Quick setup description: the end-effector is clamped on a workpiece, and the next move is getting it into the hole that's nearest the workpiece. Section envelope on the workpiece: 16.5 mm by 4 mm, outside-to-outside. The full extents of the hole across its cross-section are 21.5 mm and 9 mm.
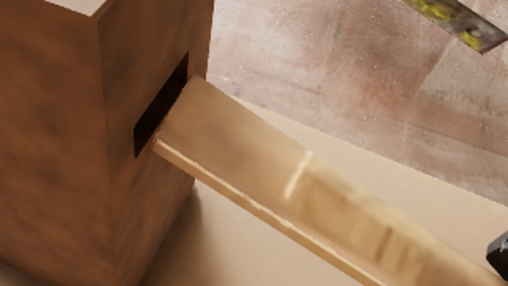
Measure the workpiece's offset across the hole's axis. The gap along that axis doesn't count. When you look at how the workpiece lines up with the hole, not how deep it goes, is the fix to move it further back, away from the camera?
Yes
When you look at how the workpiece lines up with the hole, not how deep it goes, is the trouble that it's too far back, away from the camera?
No
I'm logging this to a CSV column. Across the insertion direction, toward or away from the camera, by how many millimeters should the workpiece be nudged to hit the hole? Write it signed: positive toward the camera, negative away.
-2.7
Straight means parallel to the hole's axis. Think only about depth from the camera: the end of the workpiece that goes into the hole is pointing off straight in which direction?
Toward the camera
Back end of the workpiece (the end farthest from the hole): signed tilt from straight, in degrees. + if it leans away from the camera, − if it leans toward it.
10°
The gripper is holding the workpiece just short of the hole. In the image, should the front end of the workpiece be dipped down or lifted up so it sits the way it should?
down
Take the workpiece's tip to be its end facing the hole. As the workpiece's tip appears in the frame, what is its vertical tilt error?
Tip tilted up
